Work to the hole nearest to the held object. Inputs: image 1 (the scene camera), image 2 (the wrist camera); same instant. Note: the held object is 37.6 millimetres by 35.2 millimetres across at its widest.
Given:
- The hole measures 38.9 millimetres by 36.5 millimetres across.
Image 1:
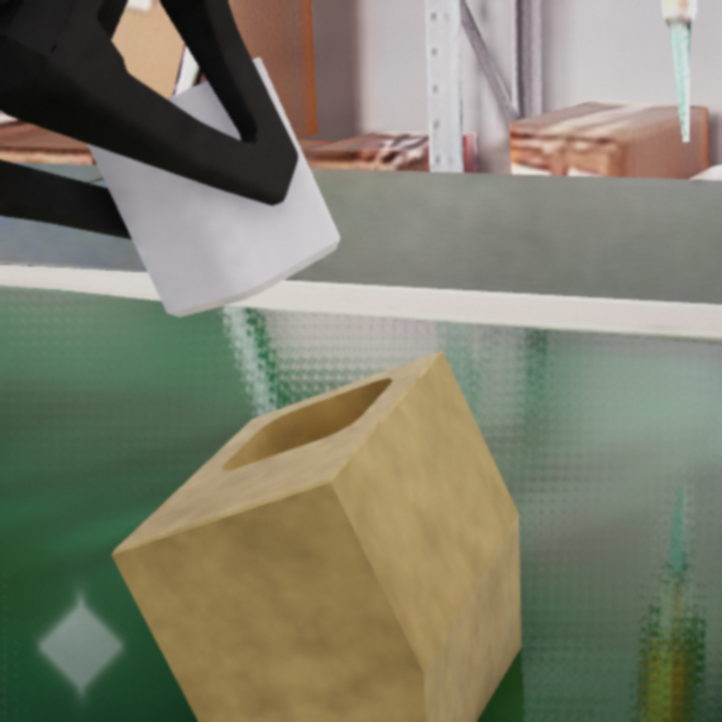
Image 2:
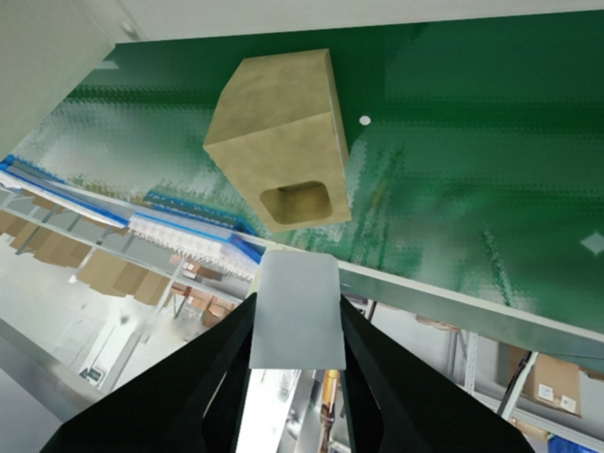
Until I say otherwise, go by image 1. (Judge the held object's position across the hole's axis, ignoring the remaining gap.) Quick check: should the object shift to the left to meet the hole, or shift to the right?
It should shift to the left.
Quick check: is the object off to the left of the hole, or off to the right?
It's off to the right.
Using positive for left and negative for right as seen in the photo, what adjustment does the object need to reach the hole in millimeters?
+3.8 mm
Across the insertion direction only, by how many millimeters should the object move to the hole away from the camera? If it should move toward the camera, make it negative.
-3.3 mm
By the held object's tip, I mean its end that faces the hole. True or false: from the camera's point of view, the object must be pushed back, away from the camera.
False
